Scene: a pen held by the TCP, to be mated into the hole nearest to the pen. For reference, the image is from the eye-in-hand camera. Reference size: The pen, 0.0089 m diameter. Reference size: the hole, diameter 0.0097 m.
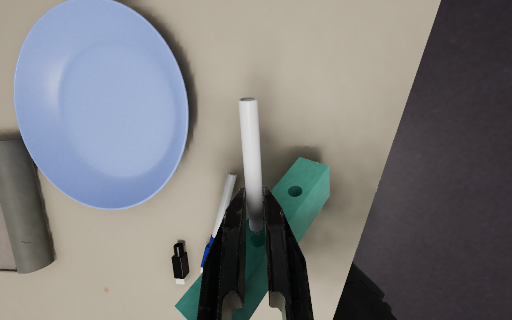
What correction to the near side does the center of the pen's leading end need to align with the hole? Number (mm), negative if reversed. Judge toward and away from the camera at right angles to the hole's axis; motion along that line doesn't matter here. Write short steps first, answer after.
Leading end at [257, 234], hole at [258, 239]
Gap along the axis ≈ 2.0 mm
Pushed straight in, it lands at [257, 236]
Its miss has a component of 3.3 px to the far side
Scale that way ≈ 1.49 px/mm
Offset = 3.3 / 1.49 = 2.2 mm
Answer: 2.2

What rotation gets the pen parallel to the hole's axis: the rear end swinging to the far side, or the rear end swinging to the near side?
near side

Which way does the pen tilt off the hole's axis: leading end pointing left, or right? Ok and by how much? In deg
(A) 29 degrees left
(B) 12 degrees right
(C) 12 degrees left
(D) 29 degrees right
C

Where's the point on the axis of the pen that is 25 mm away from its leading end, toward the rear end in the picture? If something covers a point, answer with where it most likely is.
[254, 199]

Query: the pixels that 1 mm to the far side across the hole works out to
1.5

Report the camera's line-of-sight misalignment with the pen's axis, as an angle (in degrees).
47

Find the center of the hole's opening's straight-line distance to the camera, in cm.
15.0 cm

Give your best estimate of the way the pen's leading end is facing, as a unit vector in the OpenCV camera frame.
[0.05, 0.89, 0.45]

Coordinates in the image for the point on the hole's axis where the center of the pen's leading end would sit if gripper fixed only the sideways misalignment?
[257, 237]

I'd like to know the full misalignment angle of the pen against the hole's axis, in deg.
16
